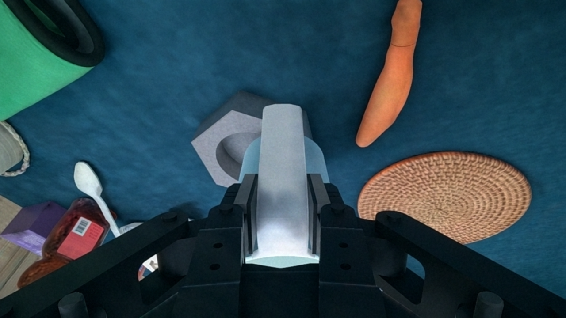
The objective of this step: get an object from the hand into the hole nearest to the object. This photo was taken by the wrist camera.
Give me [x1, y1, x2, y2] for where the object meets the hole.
[170, 40, 410, 280]
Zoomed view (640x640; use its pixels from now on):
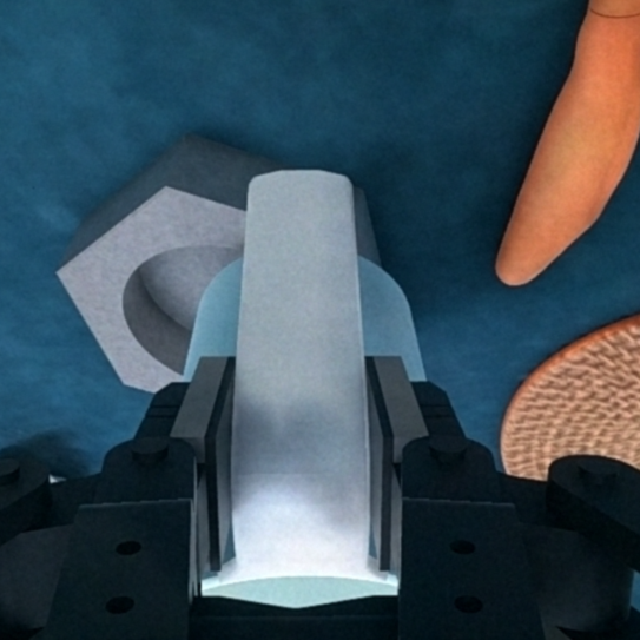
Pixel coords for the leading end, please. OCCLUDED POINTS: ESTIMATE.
(303, 320)
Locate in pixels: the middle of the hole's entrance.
(225, 324)
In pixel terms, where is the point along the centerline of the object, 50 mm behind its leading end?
(303, 455)
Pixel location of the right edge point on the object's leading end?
(404, 333)
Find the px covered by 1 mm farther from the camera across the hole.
2.0
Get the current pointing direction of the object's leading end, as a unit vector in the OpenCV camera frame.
[0.00, -0.71, 0.70]
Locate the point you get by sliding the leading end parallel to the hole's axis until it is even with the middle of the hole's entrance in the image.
(306, 305)
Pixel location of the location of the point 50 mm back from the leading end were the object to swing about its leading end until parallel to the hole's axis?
(277, 457)
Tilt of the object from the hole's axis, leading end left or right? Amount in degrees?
left, 7.4°
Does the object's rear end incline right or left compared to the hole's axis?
right
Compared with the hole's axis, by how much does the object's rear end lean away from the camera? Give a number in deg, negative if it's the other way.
-3.1
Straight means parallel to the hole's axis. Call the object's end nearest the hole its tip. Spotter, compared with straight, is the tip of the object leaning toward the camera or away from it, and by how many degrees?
Away from the camera, 3.1°
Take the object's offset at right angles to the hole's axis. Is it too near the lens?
Yes
